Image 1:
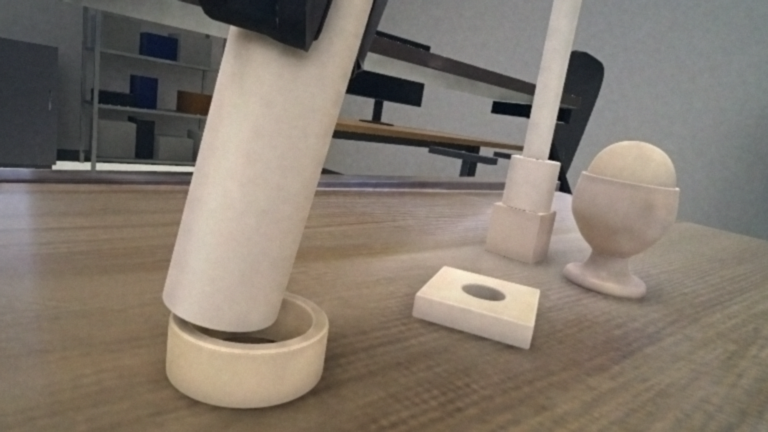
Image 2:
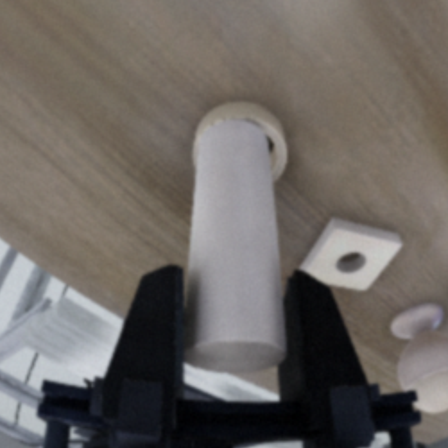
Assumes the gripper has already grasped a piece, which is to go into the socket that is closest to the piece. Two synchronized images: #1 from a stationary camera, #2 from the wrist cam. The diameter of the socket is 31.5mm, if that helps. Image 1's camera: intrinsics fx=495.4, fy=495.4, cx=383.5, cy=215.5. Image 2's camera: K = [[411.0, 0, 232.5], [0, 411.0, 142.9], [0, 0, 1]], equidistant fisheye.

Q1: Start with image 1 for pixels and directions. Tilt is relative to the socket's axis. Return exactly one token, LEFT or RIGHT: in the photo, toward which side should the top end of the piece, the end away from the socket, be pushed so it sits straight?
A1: LEFT
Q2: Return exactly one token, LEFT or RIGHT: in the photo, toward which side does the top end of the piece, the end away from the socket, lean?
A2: RIGHT
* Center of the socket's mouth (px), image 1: [252, 313]
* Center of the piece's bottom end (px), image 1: [221, 304]
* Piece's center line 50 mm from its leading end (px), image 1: [273, 118]
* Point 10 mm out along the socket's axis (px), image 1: [256, 278]
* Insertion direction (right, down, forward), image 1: [-0.15, 0.97, 0.20]
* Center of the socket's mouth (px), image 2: [239, 159]
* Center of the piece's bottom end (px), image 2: [233, 147]
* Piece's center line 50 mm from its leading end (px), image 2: [234, 245]
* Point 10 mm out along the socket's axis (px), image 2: [239, 172]
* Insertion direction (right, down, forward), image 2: [0.01, -0.52, 0.86]
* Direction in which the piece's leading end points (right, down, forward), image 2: [-0.01, -0.65, 0.76]
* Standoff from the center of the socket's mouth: 2.5 mm
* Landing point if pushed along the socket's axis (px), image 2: [233, 144]
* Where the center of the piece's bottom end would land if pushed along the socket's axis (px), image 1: [221, 312]
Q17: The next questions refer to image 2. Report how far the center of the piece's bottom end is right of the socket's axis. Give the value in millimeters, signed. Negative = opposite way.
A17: -2.7
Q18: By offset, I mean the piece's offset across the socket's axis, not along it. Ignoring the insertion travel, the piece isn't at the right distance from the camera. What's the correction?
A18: Move it farther from the camera.
